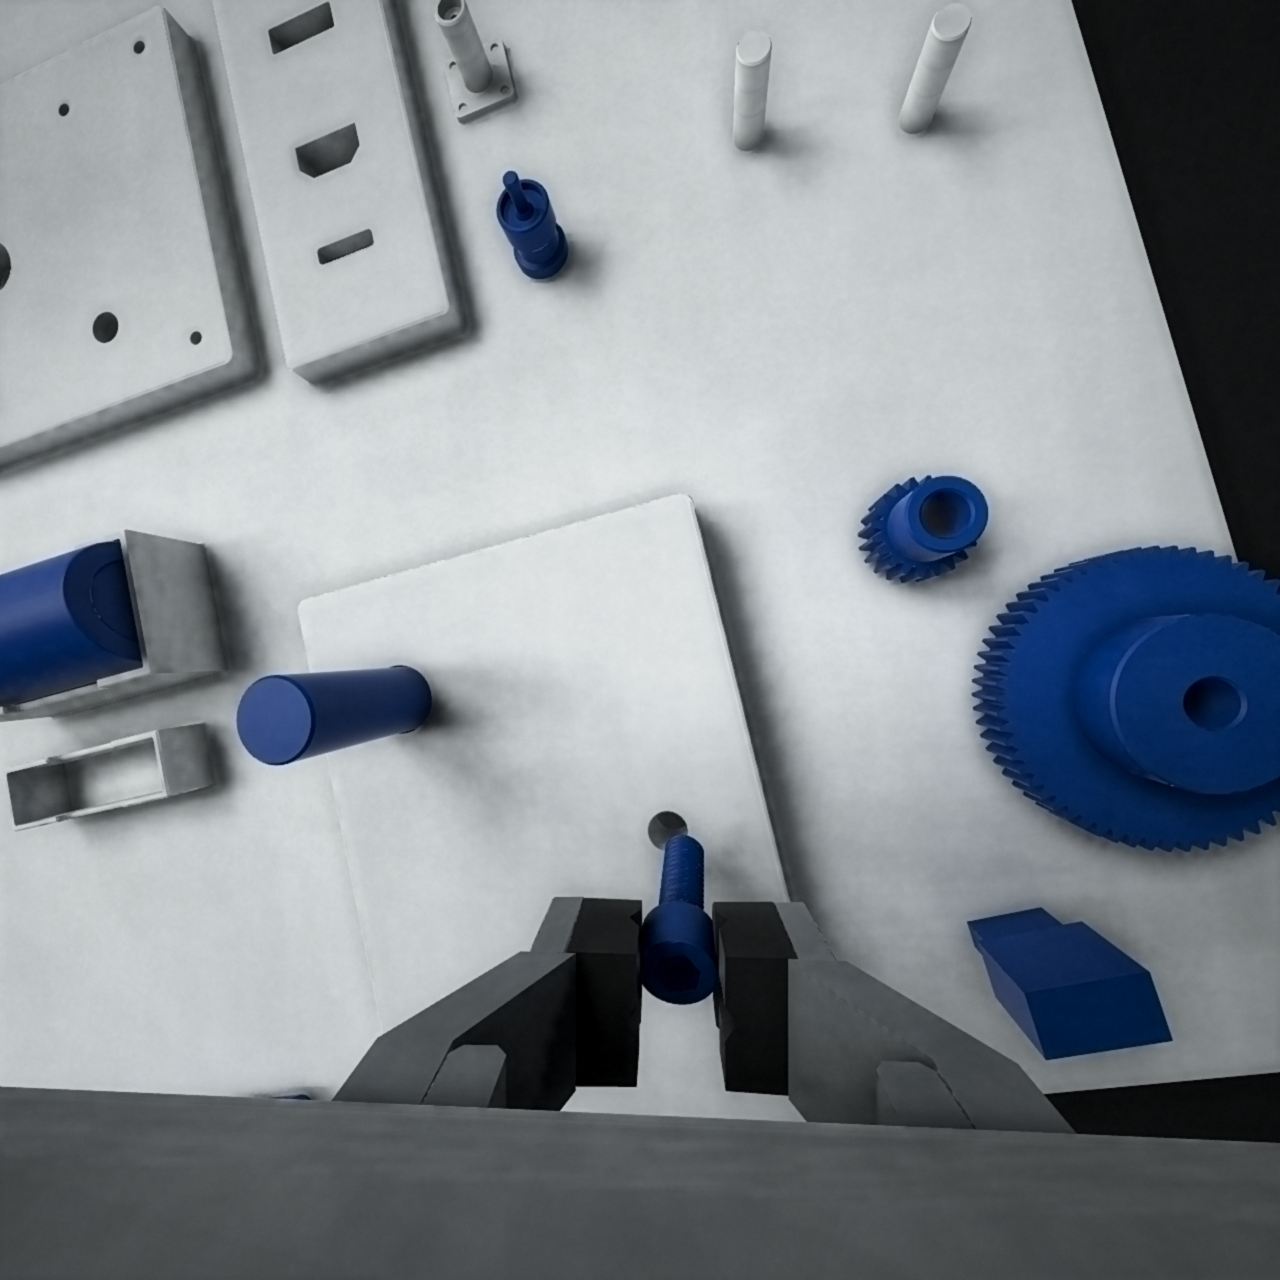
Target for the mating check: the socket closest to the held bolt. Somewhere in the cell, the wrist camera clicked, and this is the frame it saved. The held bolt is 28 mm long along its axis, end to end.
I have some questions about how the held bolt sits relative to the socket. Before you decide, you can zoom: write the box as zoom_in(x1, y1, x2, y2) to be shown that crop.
zoom_in(550, 740, 780, 970)
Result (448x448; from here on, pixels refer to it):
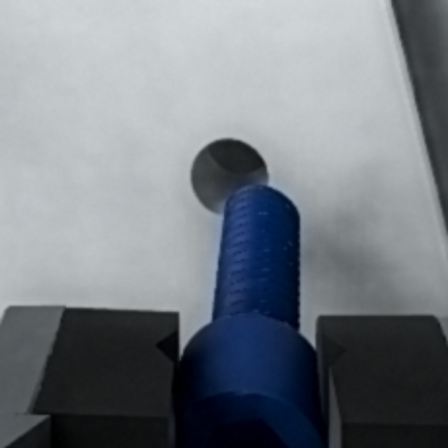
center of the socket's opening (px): (230, 178)
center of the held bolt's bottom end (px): (261, 215)
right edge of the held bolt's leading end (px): (299, 223)
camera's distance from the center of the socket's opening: 12.1 cm
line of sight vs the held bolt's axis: 38 degrees
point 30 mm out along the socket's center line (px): (197, 308)
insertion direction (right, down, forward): [0.15, 0.01, 0.99]
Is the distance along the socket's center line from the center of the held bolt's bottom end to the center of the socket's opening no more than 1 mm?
no
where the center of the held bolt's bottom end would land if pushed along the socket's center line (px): (266, 182)
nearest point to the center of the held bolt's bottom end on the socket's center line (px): (222, 210)
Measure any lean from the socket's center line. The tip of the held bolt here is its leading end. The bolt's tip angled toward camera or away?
toward
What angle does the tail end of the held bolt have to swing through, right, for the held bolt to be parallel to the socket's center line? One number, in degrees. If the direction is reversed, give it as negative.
-4
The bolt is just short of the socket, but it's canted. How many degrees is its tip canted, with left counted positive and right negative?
+4°
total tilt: 16 degrees
